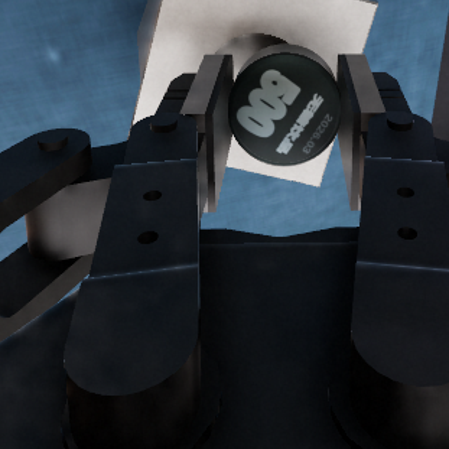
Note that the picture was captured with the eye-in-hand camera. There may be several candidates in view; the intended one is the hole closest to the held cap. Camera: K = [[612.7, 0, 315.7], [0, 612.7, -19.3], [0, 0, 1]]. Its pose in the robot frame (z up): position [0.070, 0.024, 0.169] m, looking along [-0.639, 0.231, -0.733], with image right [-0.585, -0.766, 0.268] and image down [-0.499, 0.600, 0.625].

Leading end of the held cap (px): (285, 95)
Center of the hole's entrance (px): (257, 82)
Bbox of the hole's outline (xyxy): [204, 33, 308, 129]
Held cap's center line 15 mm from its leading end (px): (285, 110)
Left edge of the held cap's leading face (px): (232, 95)
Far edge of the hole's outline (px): (256, 129)
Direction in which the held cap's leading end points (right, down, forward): [-0.04, -0.05, 1.00]
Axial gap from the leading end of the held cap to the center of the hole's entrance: 9.4 mm
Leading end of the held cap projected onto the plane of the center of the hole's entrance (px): (285, 81)
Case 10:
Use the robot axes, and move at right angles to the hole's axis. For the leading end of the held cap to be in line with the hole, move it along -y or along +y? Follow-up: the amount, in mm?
+y, 6.0 mm
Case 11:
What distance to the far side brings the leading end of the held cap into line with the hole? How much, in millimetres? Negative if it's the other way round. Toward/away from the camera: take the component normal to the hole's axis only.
0.3
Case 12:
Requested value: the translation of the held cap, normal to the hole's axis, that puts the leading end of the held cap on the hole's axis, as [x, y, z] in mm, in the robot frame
[4.8, 6.0, -1.6]
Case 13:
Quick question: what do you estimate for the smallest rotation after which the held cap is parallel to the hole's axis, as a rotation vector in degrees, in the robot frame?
[-6, -9, 2]
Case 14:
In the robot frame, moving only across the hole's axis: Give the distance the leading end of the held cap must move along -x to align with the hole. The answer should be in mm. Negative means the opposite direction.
-4.8
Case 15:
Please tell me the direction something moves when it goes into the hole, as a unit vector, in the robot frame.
[-0.46, 0.13, -0.88]
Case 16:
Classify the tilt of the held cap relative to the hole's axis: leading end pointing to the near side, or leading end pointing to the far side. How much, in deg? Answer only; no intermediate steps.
Far side, 11°
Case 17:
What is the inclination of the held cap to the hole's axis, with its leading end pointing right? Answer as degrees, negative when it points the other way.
2
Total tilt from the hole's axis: 11°
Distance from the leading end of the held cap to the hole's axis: 7.8 mm
